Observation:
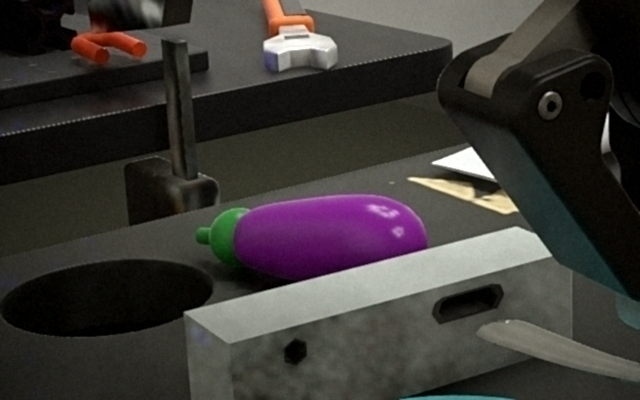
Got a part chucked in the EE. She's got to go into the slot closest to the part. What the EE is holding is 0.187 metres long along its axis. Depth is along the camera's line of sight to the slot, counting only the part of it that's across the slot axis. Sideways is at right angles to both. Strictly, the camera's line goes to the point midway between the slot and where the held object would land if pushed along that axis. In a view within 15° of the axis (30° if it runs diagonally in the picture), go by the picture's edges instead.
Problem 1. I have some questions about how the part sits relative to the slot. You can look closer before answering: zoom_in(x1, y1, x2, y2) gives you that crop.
zoom_in(370, 130, 640, 400)
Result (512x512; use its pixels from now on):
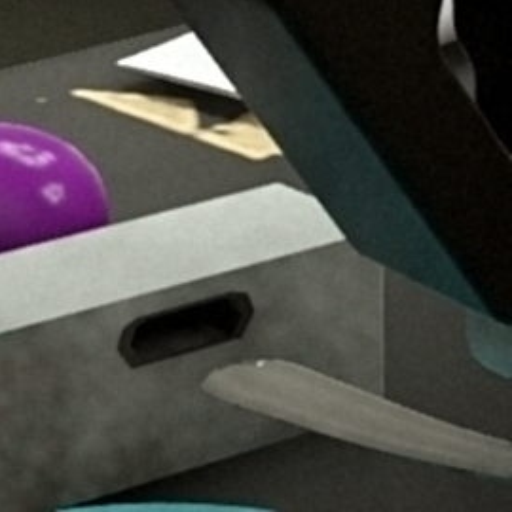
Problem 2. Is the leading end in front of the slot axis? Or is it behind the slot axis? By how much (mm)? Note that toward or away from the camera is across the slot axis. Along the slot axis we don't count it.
1.9 mm behind
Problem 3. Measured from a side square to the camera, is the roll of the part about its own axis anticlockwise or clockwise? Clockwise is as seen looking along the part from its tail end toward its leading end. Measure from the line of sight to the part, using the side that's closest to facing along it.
Anticlockwise
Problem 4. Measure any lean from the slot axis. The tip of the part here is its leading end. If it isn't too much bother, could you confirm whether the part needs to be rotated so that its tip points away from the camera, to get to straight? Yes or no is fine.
No
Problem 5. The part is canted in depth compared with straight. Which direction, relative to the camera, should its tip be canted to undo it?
Toward the camera
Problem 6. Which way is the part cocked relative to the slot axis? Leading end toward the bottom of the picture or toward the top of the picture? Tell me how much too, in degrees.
3.6 degrees down
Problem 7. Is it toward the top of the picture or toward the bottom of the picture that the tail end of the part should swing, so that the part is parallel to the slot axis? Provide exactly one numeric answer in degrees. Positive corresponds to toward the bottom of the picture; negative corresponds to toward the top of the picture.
3.6
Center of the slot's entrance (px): [186, 328]
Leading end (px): [230, 370]
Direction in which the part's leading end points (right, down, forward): [-0.47, -0.15, 0.87]
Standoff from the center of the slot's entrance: 10.6 mm
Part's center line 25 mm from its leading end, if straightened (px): [338, 426]
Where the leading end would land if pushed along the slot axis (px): [187, 349]
